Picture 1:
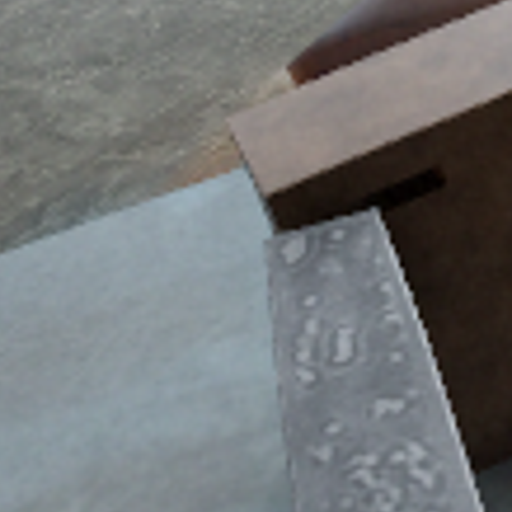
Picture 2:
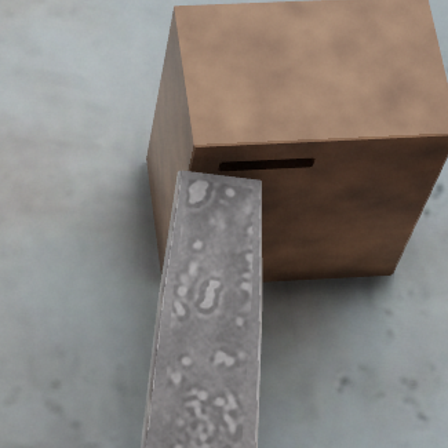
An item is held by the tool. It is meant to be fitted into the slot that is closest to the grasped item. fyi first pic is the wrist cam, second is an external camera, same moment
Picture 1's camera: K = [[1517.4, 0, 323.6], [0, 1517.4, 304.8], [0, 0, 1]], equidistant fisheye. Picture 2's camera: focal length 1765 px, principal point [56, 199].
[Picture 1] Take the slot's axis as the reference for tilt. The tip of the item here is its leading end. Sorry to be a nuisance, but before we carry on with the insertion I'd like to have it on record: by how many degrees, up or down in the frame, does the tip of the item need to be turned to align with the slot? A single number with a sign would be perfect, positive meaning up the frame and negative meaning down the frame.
-18°
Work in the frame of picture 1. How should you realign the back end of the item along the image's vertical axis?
Tilt it up
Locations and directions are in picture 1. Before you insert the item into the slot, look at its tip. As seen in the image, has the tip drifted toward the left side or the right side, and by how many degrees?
The right side, 3 degrees
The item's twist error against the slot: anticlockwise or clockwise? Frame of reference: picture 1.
The twist error is clockwise.
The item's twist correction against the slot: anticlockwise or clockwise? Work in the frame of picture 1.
The twist correction is anticlockwise.
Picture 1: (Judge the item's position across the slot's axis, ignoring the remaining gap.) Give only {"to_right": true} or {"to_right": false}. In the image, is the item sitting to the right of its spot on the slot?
{"to_right": false}
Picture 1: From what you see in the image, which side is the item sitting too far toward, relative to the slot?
The left
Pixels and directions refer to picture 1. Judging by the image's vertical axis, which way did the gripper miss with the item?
Down
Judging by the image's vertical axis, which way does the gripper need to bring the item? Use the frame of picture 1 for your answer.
Up
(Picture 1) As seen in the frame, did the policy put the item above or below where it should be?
Below
